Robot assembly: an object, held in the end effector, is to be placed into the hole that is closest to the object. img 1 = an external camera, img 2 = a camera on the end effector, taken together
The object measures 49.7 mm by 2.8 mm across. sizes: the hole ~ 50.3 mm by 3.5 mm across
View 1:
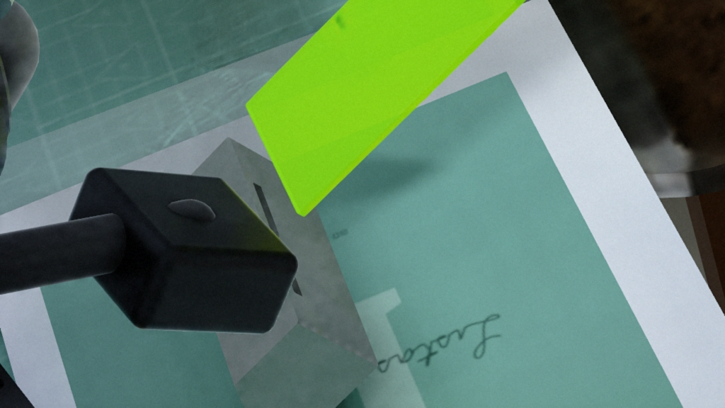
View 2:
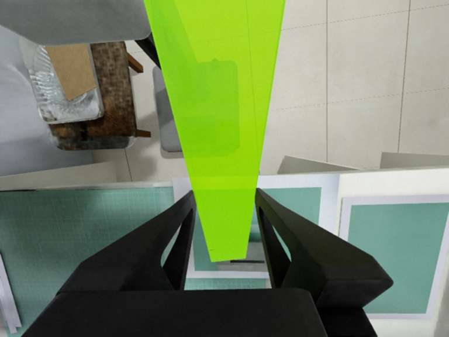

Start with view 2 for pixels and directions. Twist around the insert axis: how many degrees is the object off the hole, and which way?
6.4°, counterclockwise

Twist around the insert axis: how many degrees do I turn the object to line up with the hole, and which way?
6.4°, clockwise

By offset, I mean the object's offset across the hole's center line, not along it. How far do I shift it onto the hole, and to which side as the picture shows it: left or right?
27.3 mm to the right

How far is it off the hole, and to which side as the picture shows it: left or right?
27.3 mm to the left
